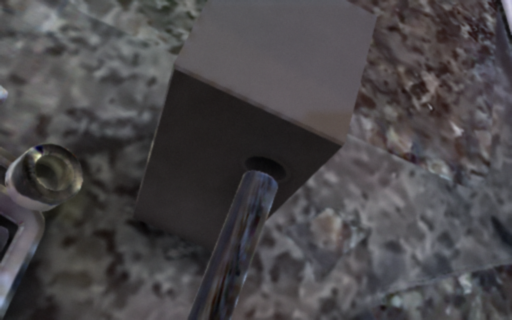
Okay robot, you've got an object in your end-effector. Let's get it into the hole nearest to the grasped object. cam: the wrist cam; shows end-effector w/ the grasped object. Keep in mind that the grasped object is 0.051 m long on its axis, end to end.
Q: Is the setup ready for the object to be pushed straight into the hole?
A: No. Tilt the object's rear end 6.0° towards the camera, pivoting on its leading end. Shift the object 2.4 mm towards the camera. Then guide it straight in.
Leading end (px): (261, 178)
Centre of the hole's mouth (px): (265, 169)
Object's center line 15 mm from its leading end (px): (235, 249)
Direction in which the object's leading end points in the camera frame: [0.33, -0.85, 0.41]
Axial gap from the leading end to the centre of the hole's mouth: 0.9 mm
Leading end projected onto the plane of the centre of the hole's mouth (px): (263, 174)
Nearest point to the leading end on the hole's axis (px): (264, 172)
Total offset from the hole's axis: 2.4 mm
